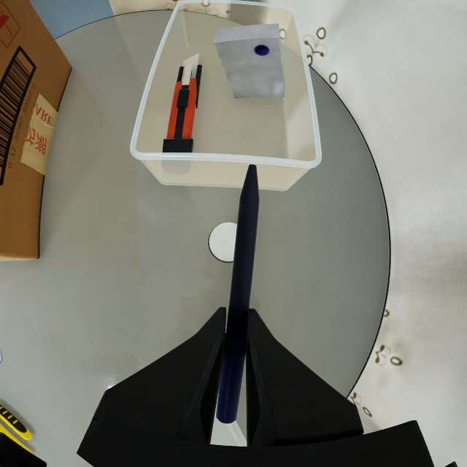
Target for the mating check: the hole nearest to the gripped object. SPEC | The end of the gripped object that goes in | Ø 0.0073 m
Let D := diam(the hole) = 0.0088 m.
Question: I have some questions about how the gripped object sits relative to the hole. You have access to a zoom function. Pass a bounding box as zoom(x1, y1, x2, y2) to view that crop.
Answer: zoom(130, 0, 390, 260)
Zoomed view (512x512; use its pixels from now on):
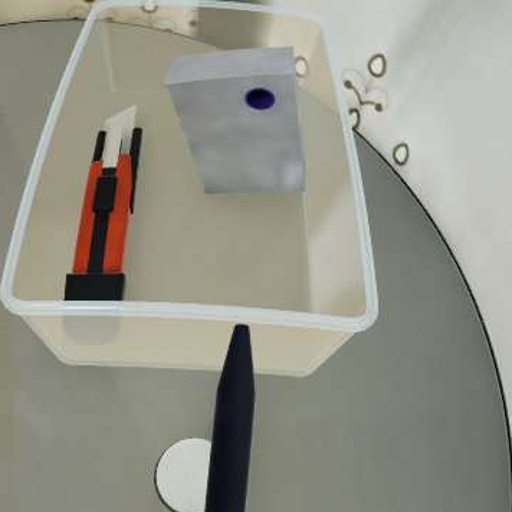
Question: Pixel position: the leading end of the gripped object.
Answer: [242, 323]
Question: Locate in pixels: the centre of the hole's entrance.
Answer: [259, 99]
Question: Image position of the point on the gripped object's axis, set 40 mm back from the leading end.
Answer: [228, 477]
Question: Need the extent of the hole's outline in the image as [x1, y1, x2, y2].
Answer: [246, 89, 272, 108]
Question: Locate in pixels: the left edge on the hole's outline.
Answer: [246, 98]
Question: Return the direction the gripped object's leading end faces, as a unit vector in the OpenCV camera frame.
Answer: [0.10, -0.99, 0.12]
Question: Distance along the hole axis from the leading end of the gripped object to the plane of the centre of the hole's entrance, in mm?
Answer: 87.4 mm
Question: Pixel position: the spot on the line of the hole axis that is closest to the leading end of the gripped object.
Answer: [243, 316]
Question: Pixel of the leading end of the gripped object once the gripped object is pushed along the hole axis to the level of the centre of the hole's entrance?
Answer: [259, 107]
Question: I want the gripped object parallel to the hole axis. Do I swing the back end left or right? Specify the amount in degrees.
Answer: 0°
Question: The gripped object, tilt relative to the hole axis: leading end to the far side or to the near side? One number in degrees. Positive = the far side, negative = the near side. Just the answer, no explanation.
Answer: -1
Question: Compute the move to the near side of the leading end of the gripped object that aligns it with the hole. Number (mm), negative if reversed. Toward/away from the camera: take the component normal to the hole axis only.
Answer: 4.1
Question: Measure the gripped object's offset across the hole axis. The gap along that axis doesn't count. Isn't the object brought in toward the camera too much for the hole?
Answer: No
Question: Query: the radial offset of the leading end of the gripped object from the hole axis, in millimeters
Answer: 4.1 mm
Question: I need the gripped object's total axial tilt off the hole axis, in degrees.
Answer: 1°
